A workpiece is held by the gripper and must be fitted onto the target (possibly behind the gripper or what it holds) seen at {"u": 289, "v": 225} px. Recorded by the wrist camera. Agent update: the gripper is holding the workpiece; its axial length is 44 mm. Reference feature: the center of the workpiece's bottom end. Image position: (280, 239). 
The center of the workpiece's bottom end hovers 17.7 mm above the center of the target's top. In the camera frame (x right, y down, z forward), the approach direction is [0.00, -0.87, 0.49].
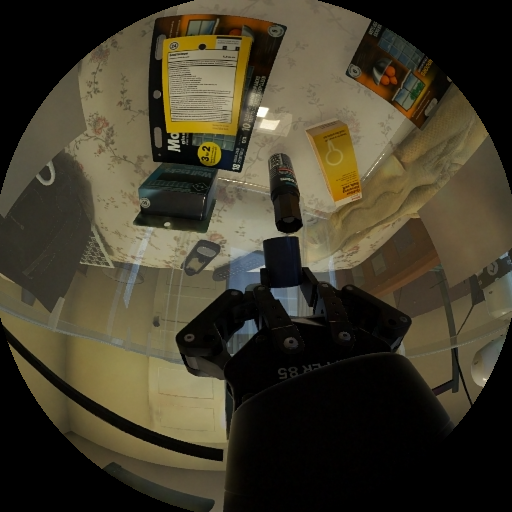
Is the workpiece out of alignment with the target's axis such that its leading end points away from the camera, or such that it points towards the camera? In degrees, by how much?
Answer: 26° towards
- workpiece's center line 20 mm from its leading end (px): (282, 260)
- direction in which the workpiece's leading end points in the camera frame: [-0.10, -0.99, 0.07]
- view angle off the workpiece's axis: 82°
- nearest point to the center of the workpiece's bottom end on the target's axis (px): (291, 239)
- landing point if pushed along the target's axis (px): (279, 225)
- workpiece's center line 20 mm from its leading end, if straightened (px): (282, 258)
